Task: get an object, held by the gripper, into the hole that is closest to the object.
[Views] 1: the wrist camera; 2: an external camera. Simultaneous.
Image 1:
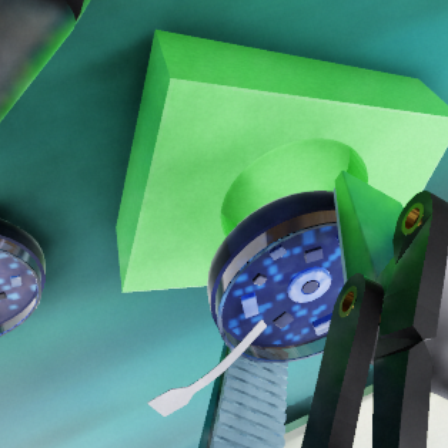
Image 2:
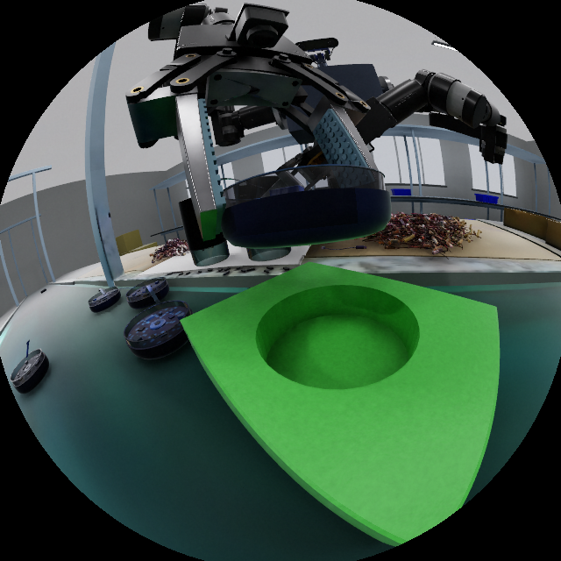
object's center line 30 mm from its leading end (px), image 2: (298, 162)
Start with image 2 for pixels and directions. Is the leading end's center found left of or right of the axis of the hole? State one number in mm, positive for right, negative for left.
-9.0
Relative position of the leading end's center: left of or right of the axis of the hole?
left
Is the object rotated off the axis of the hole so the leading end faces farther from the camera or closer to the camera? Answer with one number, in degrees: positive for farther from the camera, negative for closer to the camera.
-5
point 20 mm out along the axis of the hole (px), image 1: (315, 235)
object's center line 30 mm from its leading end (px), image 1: (325, 321)
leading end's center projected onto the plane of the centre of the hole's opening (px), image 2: (316, 306)
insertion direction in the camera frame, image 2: [0.16, 0.91, 0.38]
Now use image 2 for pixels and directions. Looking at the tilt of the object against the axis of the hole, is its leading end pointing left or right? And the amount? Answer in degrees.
0°
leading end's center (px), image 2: (308, 235)
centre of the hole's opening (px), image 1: (298, 202)
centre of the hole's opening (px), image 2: (337, 320)
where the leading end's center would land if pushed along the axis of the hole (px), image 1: (269, 196)
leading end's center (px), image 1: (296, 255)
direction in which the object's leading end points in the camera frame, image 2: [0.14, 0.94, 0.30]
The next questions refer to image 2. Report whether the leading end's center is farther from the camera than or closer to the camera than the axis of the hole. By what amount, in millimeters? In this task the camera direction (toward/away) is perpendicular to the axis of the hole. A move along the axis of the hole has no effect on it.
farther, 12.1 mm
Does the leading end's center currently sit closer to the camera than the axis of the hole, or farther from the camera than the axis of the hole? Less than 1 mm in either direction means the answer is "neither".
farther
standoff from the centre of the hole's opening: 33.0 mm
